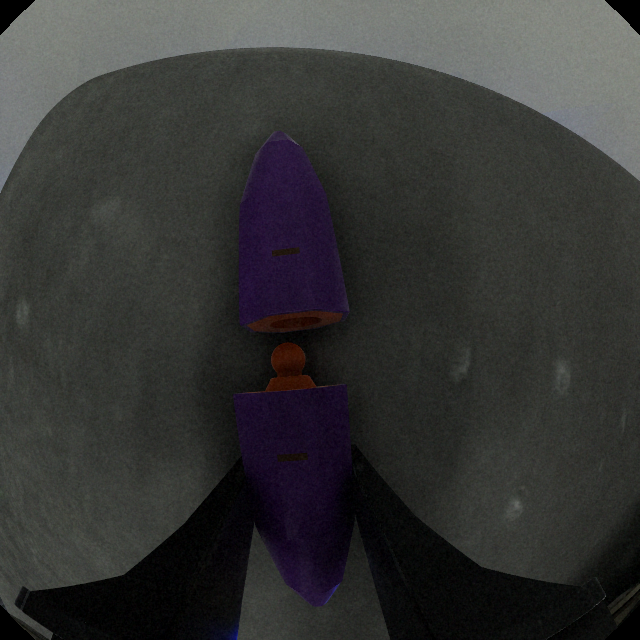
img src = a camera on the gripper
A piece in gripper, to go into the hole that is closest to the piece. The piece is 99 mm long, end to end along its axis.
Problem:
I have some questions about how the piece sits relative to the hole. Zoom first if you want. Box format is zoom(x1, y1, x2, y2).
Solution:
zoom(190, 290, 360, 460)
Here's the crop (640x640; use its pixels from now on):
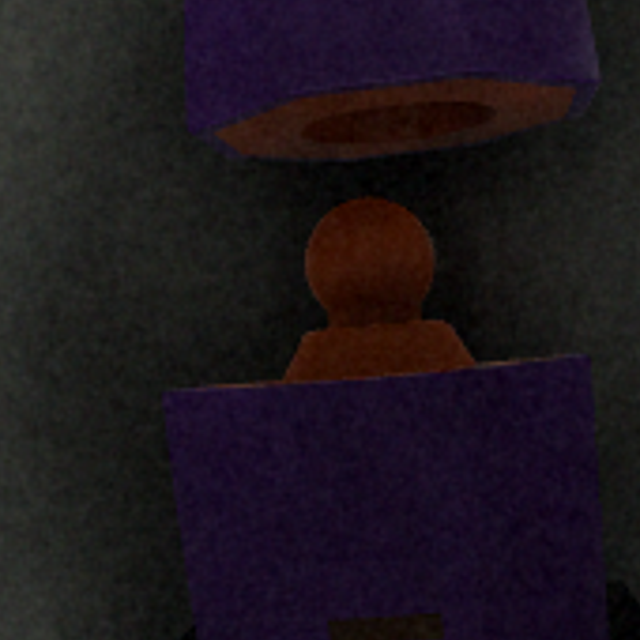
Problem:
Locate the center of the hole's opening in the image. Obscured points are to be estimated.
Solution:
(398, 123)
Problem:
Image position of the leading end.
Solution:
(364, 198)
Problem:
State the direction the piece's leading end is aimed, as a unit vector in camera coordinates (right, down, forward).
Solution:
[-0.10, -0.97, 0.21]
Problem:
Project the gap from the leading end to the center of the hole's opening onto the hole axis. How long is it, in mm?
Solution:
6.2 mm
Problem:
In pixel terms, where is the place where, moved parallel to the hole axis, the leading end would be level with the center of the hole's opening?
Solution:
(356, 127)
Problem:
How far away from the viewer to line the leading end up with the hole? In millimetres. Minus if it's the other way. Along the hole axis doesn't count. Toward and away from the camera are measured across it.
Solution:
0.2
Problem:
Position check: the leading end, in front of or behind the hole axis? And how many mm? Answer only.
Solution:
0.2 mm in front
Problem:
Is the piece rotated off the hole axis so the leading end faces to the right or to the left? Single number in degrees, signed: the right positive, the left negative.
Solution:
1
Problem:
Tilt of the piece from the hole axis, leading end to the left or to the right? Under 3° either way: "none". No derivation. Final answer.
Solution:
none
